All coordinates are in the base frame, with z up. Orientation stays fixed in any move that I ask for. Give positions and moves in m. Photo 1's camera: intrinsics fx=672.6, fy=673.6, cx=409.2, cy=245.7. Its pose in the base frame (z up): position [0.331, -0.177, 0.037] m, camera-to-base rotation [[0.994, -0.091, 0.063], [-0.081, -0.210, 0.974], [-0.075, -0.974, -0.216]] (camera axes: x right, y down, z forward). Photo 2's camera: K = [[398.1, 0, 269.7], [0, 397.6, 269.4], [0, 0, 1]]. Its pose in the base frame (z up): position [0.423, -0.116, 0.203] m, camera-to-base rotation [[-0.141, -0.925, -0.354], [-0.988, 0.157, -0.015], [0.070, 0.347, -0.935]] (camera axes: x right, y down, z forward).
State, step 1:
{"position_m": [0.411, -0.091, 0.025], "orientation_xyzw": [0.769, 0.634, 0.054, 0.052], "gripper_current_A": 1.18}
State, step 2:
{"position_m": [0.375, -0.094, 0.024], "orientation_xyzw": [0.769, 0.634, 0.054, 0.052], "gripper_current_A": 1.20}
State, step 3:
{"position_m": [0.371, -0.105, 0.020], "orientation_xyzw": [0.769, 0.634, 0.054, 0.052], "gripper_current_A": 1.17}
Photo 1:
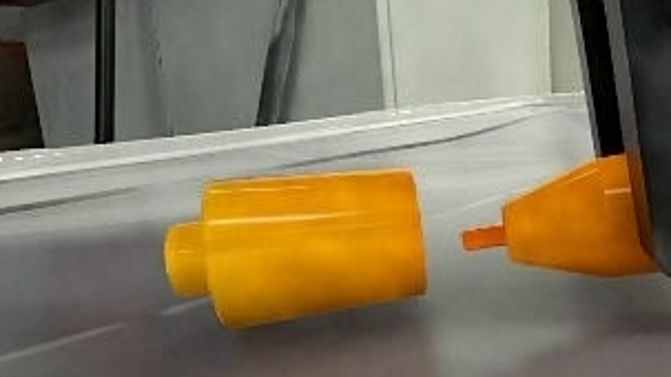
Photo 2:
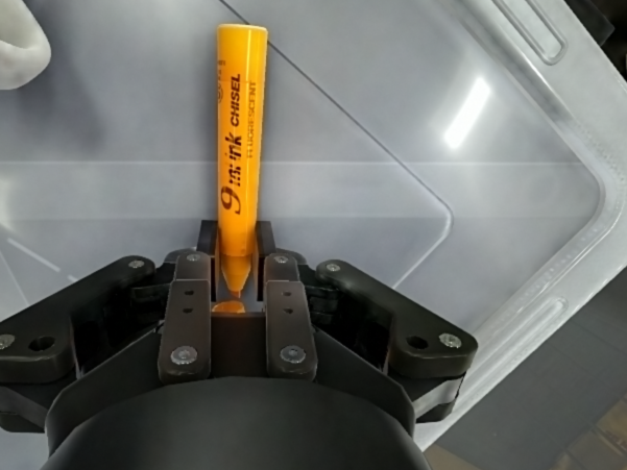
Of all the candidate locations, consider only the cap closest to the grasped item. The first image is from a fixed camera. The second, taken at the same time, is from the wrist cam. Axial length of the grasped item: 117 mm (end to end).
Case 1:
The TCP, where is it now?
[0.371, -0.105, 0.020]
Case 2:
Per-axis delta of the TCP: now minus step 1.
[-0.040, -0.014, -0.005]
